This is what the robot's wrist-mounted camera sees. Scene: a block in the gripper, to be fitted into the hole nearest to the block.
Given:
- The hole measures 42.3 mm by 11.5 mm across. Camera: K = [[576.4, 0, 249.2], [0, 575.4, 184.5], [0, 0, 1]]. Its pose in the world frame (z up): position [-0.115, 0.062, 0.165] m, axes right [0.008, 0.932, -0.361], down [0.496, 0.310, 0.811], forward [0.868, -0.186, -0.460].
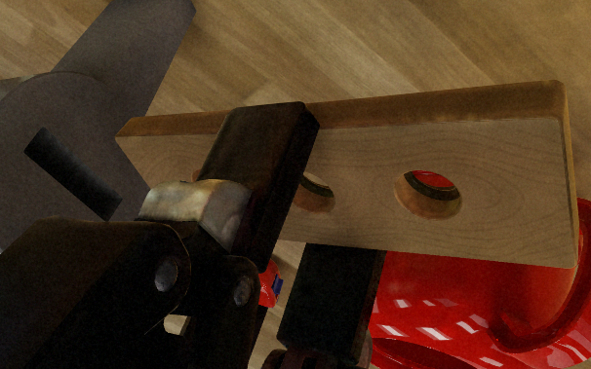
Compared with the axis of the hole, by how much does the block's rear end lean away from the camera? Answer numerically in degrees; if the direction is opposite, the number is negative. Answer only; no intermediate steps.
-0.5
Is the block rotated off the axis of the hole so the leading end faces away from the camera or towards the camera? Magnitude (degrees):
0.5° away
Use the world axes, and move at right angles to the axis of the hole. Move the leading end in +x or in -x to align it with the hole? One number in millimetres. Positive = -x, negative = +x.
3
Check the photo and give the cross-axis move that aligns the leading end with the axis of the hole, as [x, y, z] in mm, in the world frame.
[-2.6, -1.5, 2.9]
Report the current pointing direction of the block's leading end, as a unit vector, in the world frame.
[0.51, -0.86, 0.00]
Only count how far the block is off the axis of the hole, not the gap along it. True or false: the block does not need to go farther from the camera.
True
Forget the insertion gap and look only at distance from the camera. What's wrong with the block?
Too far from the camera.
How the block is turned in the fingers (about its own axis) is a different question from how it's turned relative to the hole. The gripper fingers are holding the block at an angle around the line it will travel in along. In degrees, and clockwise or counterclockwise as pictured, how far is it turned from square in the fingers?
11.4 degrees, clockwise
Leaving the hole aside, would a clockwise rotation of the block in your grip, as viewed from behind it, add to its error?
Yes
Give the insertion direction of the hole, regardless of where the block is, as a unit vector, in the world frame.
[0.50, -0.87, 0.00]
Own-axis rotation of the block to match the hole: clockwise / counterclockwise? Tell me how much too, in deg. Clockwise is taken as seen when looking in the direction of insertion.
9.3° counterclockwise
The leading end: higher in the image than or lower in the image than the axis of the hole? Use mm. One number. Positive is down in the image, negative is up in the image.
-1
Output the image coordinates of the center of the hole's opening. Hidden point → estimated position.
[77, 177]
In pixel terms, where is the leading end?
[154, 176]
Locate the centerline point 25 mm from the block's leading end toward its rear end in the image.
[215, 177]
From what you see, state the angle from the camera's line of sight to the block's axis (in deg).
43.6
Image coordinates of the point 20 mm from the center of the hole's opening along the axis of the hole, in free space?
[116, 177]
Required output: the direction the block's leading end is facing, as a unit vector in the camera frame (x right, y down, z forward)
[-0.80, -0.02, 0.60]
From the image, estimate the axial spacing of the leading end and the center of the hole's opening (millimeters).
33
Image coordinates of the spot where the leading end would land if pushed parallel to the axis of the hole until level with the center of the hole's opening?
[87, 175]
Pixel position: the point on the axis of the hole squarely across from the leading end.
[144, 178]
